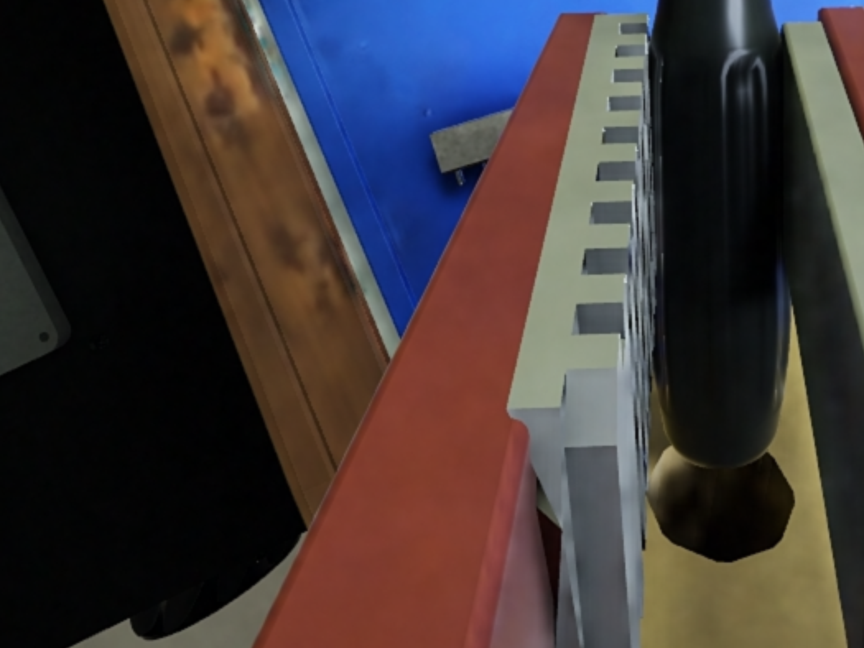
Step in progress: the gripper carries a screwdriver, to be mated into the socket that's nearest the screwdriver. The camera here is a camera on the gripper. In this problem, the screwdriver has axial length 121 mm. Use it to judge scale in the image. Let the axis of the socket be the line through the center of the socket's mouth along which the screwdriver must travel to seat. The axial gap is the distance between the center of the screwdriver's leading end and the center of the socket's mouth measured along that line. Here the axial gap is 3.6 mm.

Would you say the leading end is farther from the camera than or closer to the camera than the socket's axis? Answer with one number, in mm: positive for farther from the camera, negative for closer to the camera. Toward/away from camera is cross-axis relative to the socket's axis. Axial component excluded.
+2.4
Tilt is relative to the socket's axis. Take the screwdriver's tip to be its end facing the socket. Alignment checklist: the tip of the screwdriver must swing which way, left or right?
left
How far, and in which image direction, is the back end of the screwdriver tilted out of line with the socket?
9° to the left
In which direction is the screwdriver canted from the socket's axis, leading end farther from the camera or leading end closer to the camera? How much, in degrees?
6° closer
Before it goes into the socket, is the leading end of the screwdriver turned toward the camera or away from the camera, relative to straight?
toward
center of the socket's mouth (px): (720, 493)
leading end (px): (721, 440)
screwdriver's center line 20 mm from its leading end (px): (718, 236)
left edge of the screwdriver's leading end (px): (667, 436)
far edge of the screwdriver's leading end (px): (728, 403)
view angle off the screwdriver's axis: 49°
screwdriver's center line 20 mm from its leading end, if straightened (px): (753, 255)
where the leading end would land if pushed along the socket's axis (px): (716, 469)
